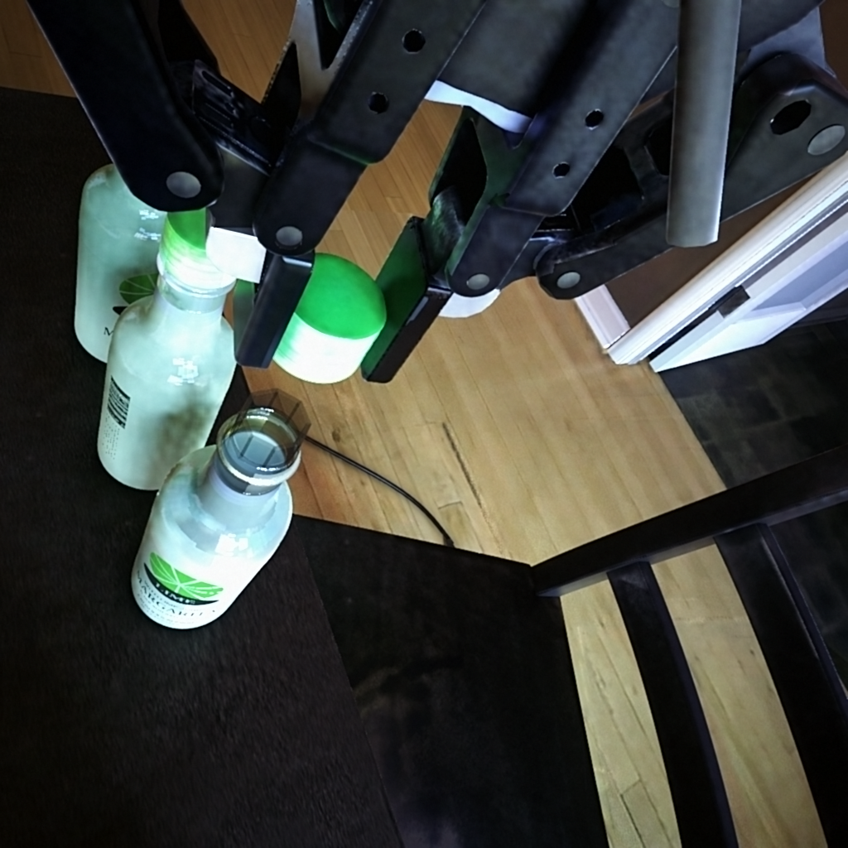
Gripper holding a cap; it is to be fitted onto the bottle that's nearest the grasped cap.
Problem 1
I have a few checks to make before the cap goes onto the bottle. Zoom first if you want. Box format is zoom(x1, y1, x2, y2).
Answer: zoom(210, 270, 430, 490)
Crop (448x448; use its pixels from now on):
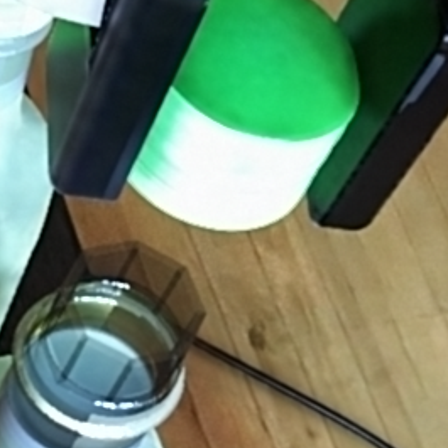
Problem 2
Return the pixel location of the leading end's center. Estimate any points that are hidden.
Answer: [208, 142]
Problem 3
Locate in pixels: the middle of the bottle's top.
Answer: [134, 301]
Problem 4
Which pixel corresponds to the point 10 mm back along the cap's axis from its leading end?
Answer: [235, 91]
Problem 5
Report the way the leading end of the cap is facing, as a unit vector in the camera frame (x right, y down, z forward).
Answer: [-0.45, 0.49, 0.75]
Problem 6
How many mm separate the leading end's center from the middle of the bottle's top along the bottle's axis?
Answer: 31.9 mm
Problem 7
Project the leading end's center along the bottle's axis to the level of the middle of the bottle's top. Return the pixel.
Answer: [137, 273]
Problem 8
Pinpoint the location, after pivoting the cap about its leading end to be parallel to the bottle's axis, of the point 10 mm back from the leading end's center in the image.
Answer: [236, 92]
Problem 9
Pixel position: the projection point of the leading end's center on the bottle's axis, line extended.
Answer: [206, 173]
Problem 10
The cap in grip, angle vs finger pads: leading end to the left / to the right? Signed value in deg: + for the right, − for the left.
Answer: -1
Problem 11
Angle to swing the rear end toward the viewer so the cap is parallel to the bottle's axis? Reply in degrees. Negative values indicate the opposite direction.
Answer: +1
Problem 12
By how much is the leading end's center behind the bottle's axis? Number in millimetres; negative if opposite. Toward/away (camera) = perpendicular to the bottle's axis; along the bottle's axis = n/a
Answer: +4.5
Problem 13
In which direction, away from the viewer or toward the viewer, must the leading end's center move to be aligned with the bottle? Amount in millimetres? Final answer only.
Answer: 4.5 mm toward
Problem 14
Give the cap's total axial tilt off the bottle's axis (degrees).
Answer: 1
